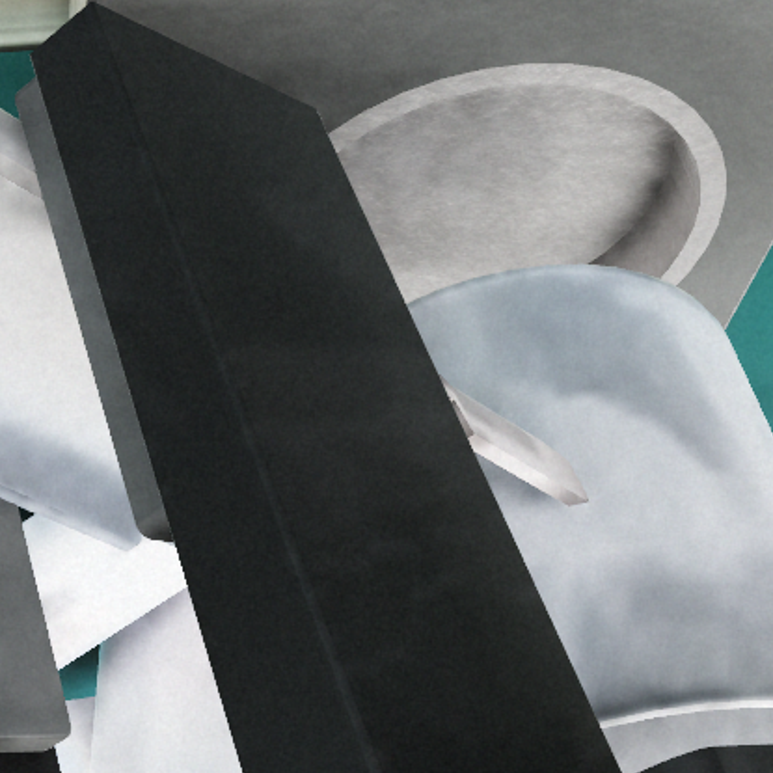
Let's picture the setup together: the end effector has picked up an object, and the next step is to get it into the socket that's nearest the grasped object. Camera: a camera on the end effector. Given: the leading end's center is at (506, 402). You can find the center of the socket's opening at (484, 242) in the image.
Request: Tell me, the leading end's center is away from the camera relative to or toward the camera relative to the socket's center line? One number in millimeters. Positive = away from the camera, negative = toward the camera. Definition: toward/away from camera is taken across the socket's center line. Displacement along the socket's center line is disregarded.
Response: -4
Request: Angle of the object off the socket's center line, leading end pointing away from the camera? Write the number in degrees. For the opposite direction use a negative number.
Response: 1
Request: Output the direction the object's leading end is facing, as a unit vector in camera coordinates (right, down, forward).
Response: [-0.12, -0.72, 0.68]
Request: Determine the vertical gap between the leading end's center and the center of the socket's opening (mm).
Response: 28 mm
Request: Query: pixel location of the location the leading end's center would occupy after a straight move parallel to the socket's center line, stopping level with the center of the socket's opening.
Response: (456, 233)
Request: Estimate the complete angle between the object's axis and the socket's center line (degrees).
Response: 1°
